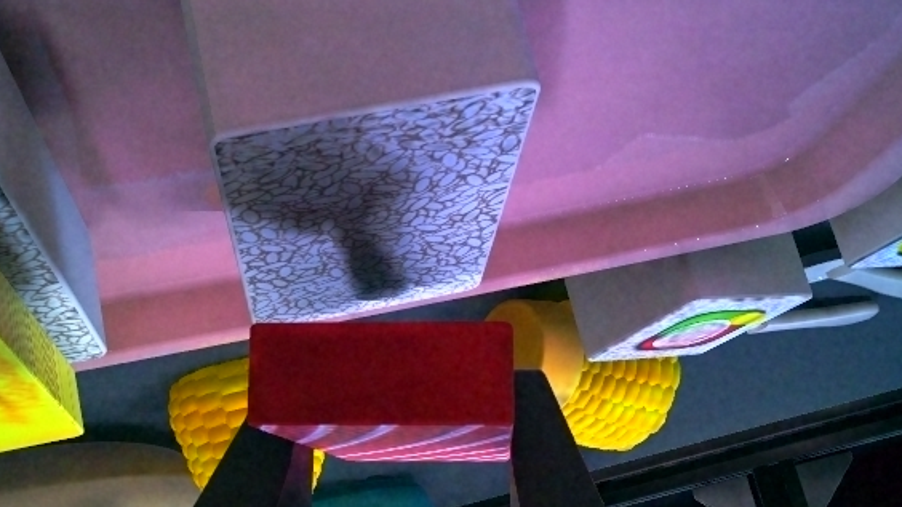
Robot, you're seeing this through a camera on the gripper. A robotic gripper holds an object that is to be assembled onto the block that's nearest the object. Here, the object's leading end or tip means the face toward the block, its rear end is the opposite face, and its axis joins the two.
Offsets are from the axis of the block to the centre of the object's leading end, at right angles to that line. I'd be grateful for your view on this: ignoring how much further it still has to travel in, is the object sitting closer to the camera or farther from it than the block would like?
closer
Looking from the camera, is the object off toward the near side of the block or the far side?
Near side
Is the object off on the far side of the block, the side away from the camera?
No
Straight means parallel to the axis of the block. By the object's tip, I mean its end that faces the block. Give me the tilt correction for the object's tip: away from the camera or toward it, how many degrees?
Away from the camera, 7°
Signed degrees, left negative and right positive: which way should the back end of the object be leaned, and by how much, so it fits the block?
+13°
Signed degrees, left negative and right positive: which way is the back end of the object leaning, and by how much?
-13°
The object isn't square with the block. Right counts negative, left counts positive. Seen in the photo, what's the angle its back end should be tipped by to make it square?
-13°
